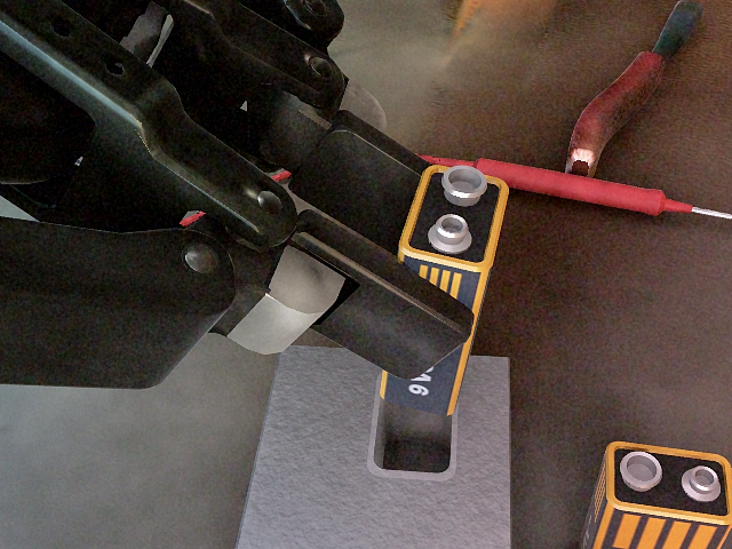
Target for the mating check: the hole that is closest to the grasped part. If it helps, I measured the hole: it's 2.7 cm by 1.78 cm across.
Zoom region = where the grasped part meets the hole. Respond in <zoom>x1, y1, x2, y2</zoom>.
<zoom>180, 120, 600, 540</zoom>
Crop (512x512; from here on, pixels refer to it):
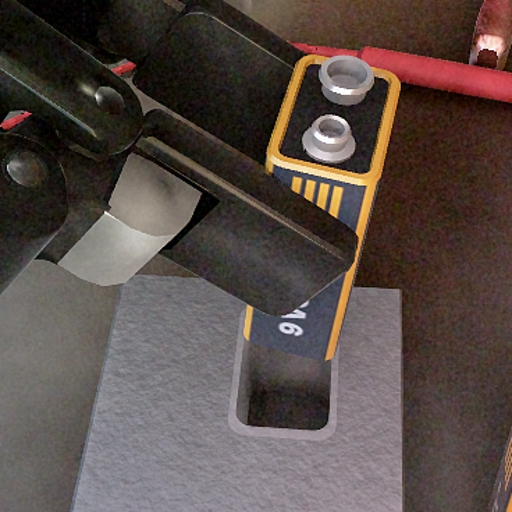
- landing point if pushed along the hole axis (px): (299, 368)

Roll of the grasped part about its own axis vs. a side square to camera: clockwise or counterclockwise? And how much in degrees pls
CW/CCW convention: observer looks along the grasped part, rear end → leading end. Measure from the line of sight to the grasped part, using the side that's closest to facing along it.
3° clockwise

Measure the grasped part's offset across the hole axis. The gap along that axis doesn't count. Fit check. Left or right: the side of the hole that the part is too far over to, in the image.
Right
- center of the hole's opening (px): (285, 368)
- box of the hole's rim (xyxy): [234, 310, 333, 431]
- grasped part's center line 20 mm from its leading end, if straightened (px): (302, 222)
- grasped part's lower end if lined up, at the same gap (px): (285, 297)
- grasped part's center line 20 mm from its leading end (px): (315, 224)

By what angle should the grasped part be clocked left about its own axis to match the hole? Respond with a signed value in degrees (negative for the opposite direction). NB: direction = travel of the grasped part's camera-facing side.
-9

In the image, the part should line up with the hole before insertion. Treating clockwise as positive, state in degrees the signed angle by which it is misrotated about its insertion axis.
+9°

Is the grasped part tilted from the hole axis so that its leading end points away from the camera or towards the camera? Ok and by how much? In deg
1° away

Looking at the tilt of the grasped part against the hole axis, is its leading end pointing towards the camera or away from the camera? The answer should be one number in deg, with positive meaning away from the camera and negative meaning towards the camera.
+1

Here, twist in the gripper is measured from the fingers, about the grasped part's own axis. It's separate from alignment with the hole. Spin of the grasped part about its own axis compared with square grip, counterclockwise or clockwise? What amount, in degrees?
4° clockwise
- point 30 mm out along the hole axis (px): (285, 270)
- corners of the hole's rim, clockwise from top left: (247, 310), (333, 315), (328, 431), (234, 425)

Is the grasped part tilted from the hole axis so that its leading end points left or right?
left

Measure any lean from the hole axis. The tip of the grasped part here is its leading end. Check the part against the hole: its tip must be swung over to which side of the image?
Right
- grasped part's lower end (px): (301, 297)
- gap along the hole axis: 22.4 mm
